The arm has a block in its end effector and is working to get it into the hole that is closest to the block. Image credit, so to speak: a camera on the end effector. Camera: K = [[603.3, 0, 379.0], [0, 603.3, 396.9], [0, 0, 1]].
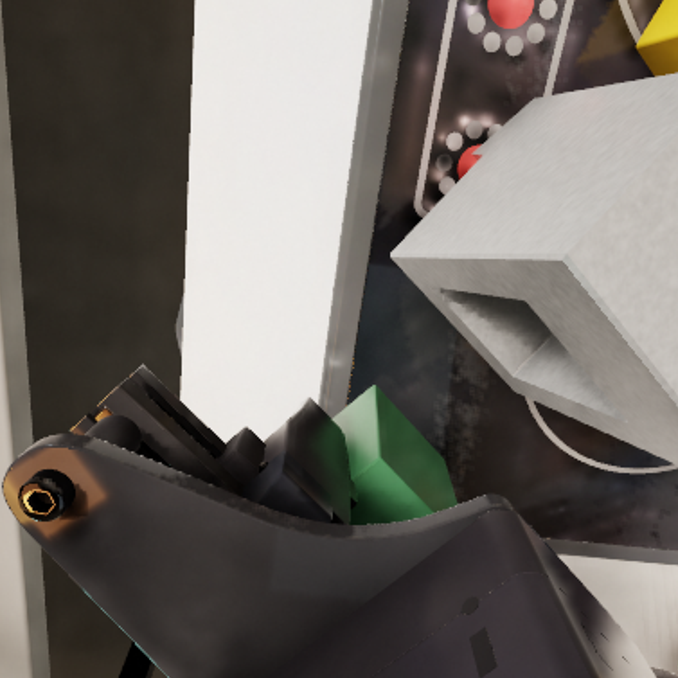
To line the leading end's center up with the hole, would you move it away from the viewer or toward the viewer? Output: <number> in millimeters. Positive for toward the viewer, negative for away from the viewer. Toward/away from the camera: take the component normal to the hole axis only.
3
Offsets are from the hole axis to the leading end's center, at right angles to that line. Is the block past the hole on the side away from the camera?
Yes
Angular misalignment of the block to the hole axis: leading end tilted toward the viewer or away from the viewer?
toward
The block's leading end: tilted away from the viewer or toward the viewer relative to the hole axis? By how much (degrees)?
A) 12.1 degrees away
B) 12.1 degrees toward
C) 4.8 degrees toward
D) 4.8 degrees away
B
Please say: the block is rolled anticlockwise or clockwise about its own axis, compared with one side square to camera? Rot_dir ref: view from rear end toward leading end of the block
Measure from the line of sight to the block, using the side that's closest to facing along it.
clockwise
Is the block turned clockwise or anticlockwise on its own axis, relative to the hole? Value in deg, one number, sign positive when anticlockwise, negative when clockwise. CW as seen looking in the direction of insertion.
4.3
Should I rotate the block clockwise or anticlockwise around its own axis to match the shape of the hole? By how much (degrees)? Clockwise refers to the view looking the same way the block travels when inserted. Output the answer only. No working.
clockwise, 4.3 degrees
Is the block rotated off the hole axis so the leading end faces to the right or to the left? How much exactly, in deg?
right, 8.8 degrees
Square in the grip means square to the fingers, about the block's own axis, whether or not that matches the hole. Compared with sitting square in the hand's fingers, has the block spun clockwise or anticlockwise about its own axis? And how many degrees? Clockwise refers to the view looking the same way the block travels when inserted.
clockwise, 0.3 degrees
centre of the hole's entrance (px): x=517, y=346
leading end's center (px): x=418, y=458
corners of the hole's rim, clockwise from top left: x=430, y=286, x=525, y=300, x=629, y=423, x=513, y=376
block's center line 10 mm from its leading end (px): x=381, y=487
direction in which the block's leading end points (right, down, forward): [0.76, -0.62, -0.20]
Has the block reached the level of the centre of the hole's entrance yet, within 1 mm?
no
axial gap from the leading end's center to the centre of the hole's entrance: 30 mm
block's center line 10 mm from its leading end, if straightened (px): x=384, y=494
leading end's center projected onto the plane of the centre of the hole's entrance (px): x=518, y=352
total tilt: 14.9 degrees
